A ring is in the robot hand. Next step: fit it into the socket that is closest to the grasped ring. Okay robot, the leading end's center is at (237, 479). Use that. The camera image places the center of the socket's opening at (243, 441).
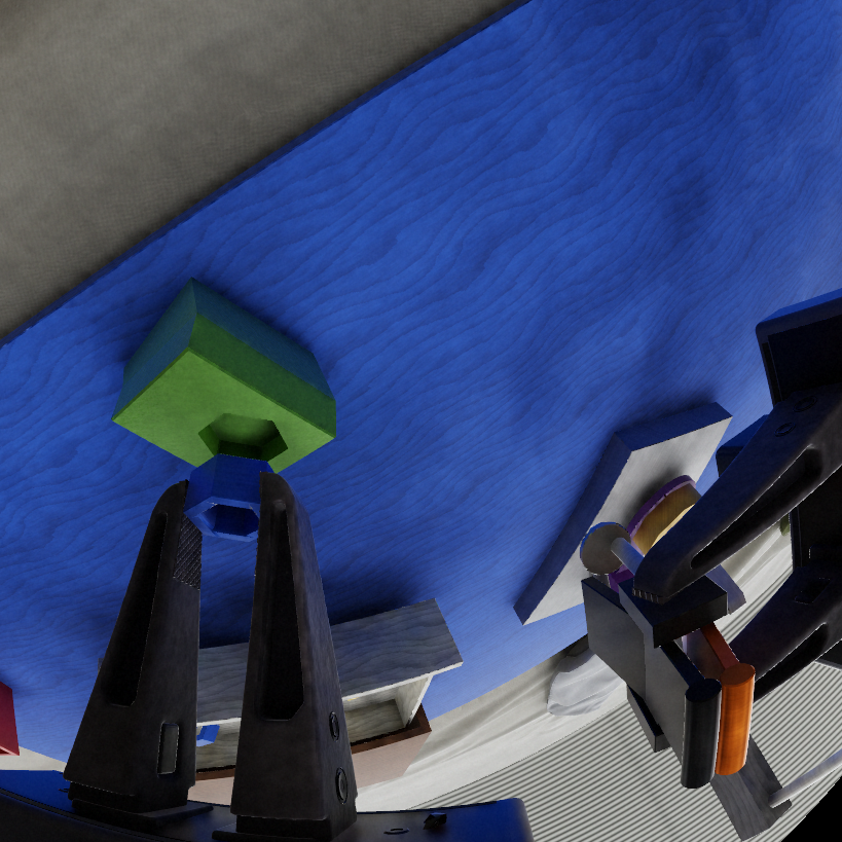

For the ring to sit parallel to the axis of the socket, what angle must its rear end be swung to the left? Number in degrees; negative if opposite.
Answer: 0
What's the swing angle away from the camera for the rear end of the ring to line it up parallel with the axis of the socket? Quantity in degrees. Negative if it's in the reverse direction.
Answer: 0
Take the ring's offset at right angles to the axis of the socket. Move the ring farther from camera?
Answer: Yes
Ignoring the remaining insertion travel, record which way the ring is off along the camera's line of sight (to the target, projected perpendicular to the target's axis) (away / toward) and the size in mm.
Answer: Toward, 6.5 mm
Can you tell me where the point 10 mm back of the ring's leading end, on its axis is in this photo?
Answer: (232, 513)
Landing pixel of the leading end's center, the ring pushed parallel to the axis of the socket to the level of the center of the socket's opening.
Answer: (244, 426)
